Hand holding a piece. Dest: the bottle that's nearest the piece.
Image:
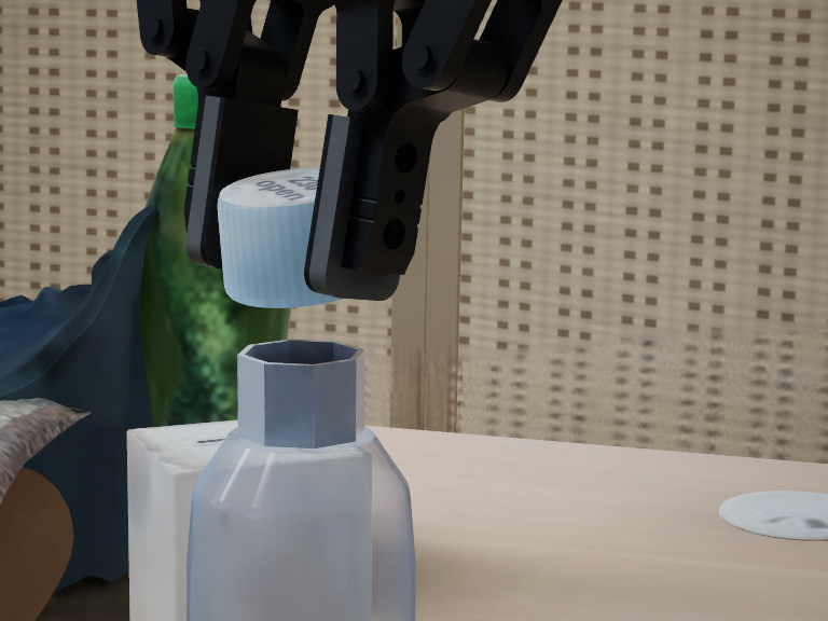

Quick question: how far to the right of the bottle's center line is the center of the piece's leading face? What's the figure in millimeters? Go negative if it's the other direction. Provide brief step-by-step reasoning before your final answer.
Leading end at [302, 284], bottle at [301, 352]
Gap along the axis ≈ 15.4 mm
Pushed straight on, it lands at [302, 352]
Its miss has a component of 0.7 px to the right
Scale that way ≈ 4.52 px/mm
Offset = 0.7 / 4.52 = 0.2 mm
Answer: 0.2

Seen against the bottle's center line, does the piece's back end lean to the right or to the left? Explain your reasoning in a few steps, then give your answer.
Leading end at [302, 284]
20 mm back along its center line: [292, 196]
If it were straight, that would be at [302, 193]
The difference has a component of 9.8 px to the left
At about 4.6 px/mm, that's 9.8 / 4.6 = 2.1 mm
Its back end leans asin(2.1 / 20) = 6° that way, so its leading end points to the right
Answer: left

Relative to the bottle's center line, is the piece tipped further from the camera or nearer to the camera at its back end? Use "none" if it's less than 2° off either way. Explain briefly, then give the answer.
Leading end at [302, 284]
20 mm back along its center line: [292, 196]
If it were straight, that would be at [302, 193]
The difference has a component of 1.5 px nearer to the camera
At about 0.62 px/mm, that's 1.5 / 0.62 = 2.4 mm
Its back end leans asin(2.4 / 20) = 7° that way, so its leading end points further from the camera
Answer: nearer

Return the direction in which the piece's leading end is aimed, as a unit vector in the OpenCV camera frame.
[0.09, 0.95, 0.31]

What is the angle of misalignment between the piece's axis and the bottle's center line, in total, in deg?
9°
